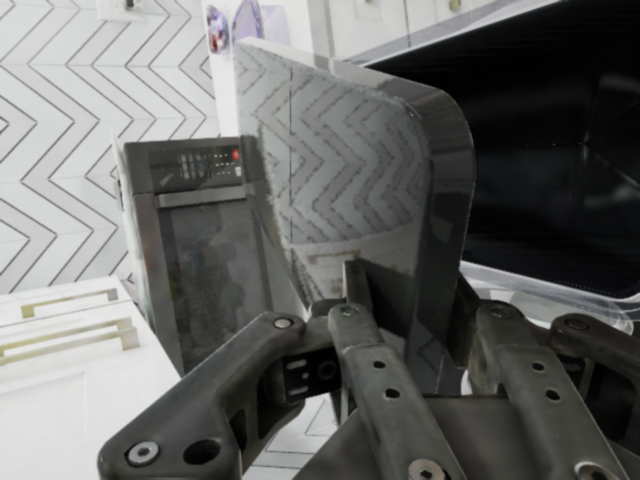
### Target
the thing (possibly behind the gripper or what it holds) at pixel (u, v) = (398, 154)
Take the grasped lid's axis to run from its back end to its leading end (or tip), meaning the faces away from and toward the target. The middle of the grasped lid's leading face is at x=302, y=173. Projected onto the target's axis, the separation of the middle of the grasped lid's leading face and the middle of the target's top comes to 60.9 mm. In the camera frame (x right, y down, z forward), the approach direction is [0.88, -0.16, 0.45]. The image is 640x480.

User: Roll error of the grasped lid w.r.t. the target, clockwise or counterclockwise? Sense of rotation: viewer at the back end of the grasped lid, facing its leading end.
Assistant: clockwise
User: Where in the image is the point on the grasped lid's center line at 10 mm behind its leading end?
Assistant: x=285, y=174
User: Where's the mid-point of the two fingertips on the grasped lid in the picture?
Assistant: x=394, y=285
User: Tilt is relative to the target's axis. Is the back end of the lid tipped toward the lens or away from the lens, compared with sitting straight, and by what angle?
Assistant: Away from the lens, 10°
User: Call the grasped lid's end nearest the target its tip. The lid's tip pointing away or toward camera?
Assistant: toward
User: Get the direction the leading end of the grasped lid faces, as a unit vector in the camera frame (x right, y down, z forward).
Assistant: [0.94, -0.14, 0.30]
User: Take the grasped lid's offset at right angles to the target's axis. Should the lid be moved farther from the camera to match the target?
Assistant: No
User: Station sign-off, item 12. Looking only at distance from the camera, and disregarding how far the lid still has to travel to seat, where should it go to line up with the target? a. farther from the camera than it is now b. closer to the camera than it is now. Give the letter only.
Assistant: b
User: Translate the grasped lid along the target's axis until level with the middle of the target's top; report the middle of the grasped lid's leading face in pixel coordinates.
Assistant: x=386, y=164
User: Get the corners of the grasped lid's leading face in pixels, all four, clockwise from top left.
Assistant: x=245, y=34, x=492, y=101, x=423, y=472, x=254, y=190
